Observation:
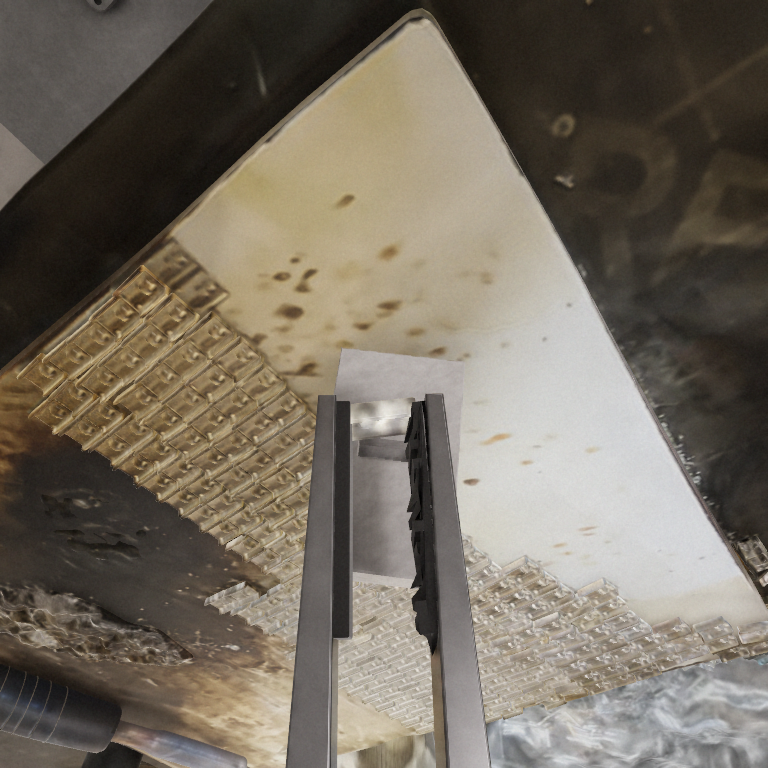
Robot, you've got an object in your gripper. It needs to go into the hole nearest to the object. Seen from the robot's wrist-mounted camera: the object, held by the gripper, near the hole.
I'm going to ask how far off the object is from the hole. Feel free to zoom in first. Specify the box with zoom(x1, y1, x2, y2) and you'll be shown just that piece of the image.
zoom(290, 370, 430, 510)
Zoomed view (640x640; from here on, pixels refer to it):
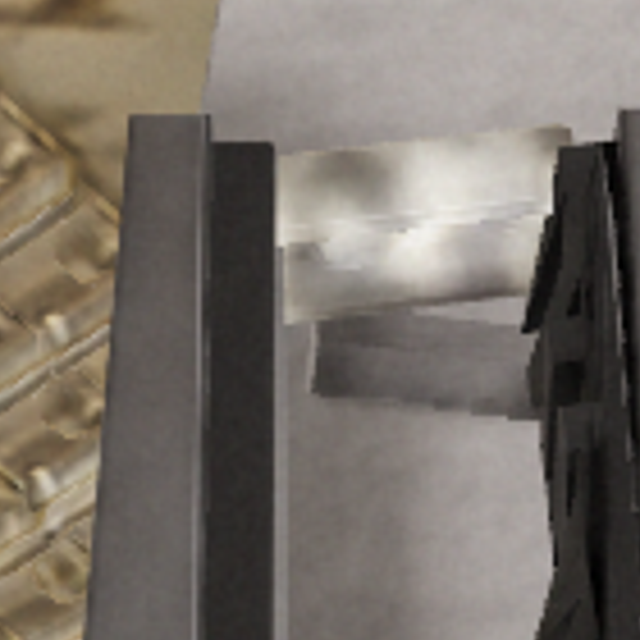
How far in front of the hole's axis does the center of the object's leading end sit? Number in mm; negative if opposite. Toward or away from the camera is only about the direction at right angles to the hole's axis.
6
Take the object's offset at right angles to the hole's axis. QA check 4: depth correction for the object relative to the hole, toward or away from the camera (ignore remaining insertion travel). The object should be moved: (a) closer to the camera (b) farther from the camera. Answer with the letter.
b
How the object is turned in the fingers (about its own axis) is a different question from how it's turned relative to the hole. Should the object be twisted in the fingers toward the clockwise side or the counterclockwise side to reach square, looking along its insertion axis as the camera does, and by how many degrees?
the clockwise side, 6 degrees
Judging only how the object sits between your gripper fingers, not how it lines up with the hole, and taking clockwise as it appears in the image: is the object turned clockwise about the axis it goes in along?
No
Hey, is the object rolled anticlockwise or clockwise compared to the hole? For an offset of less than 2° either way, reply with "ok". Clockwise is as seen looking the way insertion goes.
Anticlockwise
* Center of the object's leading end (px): [413, 272]
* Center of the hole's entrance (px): [443, 363]
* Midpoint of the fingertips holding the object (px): [414, 204]
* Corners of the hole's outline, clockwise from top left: [316, 301], [582, 333], [573, 425], [303, 393]
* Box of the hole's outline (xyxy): [303, 301, 582, 425]
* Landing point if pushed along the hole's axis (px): [404, 455]
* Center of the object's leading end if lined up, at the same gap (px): [460, 164]
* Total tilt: 0°
